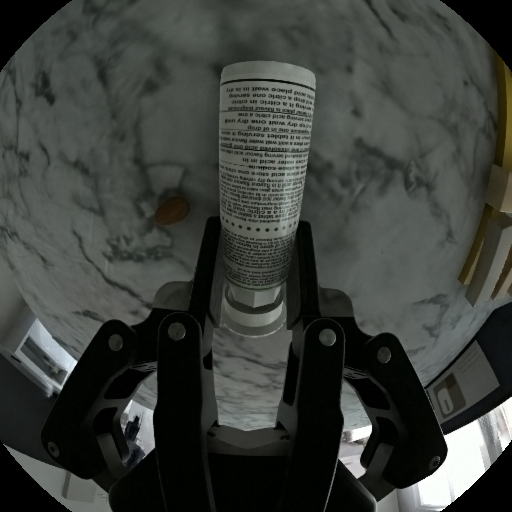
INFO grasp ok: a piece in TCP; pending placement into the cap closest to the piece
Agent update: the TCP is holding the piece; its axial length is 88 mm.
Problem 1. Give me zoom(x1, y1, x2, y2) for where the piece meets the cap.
zoom(110, 110, 370, 370)
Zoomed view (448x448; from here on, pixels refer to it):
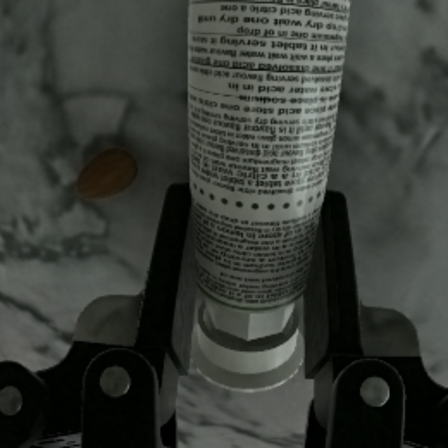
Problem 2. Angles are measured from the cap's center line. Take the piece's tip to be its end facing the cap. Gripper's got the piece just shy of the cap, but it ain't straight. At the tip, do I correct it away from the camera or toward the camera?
Toward
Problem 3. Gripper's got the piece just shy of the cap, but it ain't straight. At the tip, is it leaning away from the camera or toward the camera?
Away
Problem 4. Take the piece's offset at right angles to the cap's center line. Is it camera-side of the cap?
Yes.
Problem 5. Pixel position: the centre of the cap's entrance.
x=248, y=314
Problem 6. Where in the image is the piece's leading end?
x=249, y=307
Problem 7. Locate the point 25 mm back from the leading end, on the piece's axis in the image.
x=254, y=229
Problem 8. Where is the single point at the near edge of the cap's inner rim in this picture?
x=246, y=347
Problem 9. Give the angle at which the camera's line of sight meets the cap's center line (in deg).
48
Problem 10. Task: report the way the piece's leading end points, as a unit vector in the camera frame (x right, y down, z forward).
[-0.05, 0.81, 0.59]
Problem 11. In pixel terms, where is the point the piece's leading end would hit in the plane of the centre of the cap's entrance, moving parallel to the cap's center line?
x=249, y=318
